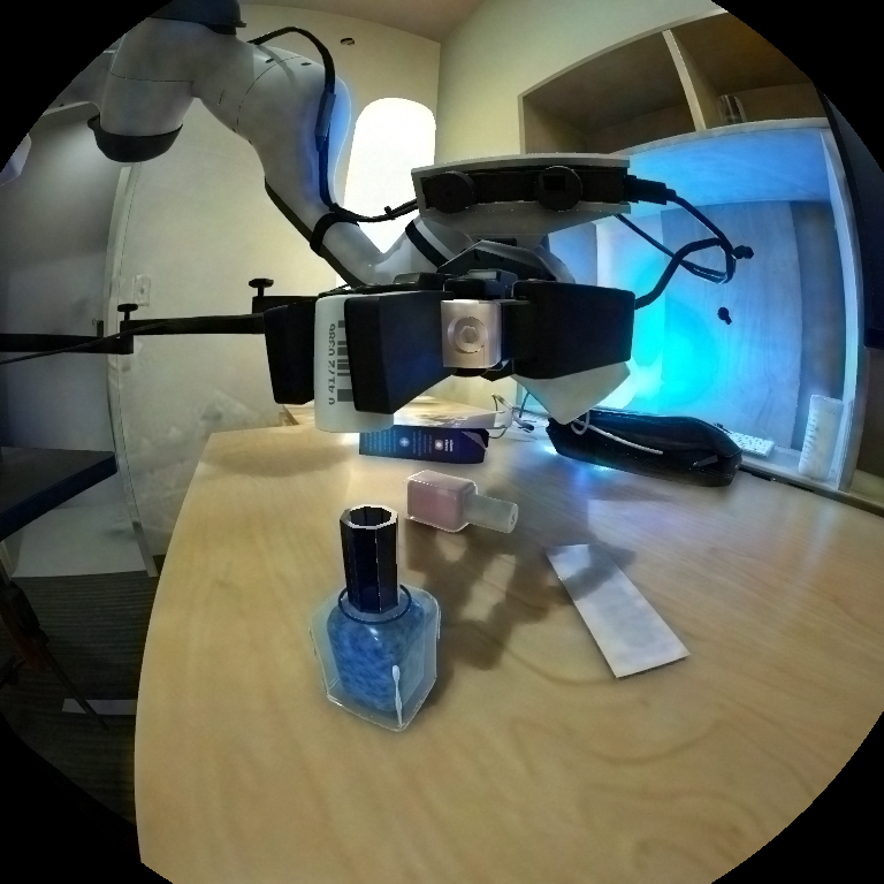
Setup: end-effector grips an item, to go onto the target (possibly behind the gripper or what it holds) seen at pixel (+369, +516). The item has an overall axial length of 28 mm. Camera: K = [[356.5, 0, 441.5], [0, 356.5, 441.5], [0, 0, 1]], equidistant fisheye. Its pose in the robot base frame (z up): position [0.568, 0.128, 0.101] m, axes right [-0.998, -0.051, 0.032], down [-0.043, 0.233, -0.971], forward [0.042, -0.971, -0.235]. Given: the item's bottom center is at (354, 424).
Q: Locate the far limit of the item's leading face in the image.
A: (355, 417)
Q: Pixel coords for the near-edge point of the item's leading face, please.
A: (354, 433)
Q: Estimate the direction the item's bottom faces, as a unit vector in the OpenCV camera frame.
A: [-0.03, 0.97, 0.24]
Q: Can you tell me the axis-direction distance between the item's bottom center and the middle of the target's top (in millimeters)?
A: 20.1 mm
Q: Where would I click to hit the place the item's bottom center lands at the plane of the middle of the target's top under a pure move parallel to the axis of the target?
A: (357, 508)
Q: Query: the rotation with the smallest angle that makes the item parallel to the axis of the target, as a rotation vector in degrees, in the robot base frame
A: [1, 0, 0]
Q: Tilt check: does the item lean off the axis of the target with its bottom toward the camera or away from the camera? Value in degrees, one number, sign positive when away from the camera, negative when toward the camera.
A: 1
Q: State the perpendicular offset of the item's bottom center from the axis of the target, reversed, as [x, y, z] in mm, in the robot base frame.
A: [-3.7, 3.7, 0.0]
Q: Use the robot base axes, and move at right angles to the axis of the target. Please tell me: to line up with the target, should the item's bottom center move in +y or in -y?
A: +y
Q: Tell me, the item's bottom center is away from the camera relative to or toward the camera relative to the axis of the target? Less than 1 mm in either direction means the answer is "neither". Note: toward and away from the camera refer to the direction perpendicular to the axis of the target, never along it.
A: away
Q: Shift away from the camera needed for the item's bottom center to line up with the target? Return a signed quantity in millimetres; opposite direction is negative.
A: -4.6
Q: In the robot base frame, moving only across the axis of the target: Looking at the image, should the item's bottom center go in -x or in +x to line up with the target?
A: -x
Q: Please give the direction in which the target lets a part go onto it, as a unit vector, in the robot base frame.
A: [0.00, 0.00, -1.00]
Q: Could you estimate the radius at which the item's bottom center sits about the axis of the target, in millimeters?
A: 5.3 mm
